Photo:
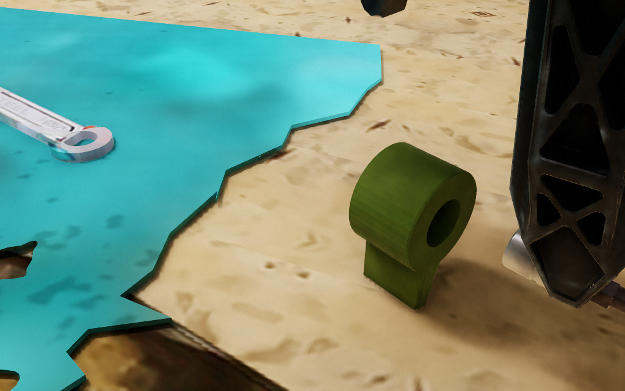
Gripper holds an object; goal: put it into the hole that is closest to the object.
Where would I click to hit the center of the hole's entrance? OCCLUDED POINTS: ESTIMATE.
(443, 223)

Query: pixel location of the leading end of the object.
(513, 244)

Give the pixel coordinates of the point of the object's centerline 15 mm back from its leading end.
(570, 273)

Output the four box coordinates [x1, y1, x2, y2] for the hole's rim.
[426, 198, 460, 247]

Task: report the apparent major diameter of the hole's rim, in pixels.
54

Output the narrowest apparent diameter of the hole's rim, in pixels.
22

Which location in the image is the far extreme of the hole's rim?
(453, 228)

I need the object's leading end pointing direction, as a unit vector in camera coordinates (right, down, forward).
[-0.73, -0.42, 0.54]

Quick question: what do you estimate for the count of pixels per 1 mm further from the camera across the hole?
1.5

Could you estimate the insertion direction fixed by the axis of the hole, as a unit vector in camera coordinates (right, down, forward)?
[-0.68, -0.43, 0.60]

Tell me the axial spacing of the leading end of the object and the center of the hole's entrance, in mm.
20.8

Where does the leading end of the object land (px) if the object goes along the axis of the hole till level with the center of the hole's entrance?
(446, 208)

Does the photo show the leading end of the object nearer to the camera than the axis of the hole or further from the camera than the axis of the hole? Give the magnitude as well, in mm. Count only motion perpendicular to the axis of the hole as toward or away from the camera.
3.2 mm nearer

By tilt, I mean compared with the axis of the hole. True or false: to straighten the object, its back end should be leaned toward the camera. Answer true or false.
true

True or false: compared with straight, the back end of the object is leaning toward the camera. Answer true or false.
false

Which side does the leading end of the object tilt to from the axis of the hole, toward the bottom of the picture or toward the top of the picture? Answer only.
down

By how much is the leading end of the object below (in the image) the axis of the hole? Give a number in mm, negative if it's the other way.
-3.9

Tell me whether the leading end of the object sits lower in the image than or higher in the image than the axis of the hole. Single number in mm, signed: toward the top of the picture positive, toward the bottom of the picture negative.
3.9
